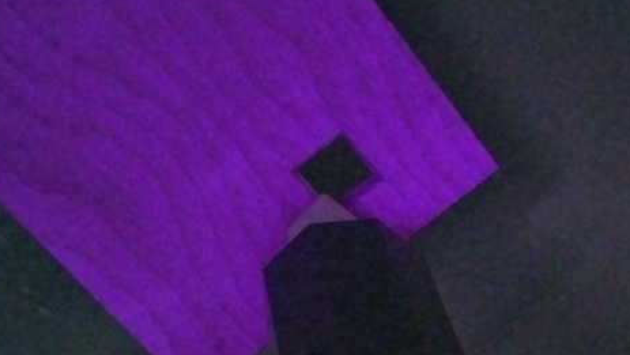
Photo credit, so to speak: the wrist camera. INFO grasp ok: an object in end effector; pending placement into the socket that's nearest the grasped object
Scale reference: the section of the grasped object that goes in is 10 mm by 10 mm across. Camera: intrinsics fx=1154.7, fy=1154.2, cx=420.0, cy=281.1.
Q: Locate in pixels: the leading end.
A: [322, 217]
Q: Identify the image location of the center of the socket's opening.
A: [336, 177]
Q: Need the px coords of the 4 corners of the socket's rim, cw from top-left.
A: [291, 172], [342, 132], [381, 181], [331, 219]
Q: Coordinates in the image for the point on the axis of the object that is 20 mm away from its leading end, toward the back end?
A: [339, 275]
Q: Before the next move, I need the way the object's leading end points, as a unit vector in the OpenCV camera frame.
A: [-0.21, -0.53, 0.82]
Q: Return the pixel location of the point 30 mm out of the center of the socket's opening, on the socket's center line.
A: [356, 232]
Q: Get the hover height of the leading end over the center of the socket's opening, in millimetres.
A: 3.5
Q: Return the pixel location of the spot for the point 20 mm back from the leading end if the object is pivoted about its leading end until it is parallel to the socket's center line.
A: [333, 256]
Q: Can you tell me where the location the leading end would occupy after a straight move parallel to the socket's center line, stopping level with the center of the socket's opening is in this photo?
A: [320, 210]
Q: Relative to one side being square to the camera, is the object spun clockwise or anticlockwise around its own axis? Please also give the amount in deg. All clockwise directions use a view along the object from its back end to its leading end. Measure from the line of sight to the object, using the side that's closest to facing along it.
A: 32° anticlockwise
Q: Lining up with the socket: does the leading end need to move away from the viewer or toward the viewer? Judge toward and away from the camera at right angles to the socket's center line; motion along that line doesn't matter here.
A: toward
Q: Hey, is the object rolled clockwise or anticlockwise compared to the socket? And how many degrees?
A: 9° anticlockwise
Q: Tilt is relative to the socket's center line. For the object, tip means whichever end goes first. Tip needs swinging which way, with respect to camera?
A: Away from the camera.
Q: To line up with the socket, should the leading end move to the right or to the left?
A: right
